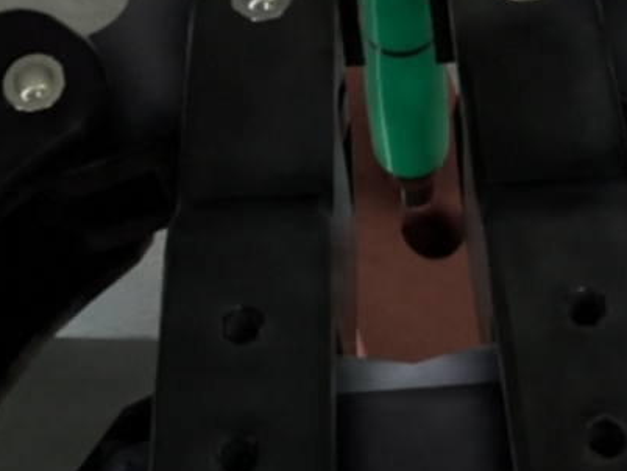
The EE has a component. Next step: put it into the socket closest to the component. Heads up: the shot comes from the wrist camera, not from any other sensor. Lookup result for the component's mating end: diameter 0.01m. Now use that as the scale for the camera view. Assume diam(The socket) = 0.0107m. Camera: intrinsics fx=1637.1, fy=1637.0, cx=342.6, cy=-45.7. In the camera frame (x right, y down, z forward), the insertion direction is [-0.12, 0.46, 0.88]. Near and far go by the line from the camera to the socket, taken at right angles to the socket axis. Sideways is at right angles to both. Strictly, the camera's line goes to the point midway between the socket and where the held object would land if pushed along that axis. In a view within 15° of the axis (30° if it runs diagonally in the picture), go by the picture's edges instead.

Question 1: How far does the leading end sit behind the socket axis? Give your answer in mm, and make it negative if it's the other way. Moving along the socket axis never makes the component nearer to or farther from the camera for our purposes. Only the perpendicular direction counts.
3
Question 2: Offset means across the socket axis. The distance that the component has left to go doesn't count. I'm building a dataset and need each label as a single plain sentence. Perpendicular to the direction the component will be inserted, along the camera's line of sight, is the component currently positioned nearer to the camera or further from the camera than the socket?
It is positioned further from the camera.
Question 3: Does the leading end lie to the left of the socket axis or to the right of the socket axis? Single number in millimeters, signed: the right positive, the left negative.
-5
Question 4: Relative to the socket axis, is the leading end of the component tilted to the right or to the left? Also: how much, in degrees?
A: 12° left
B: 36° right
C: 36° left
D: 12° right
D
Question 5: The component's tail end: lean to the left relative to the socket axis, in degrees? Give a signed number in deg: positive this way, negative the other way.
12
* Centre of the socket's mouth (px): (433, 227)
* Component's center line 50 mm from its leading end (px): (402, 36)
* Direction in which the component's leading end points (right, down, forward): [0.07, 0.55, 0.83]
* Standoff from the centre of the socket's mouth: 3 mm
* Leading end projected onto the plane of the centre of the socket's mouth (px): (411, 198)
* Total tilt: 12°
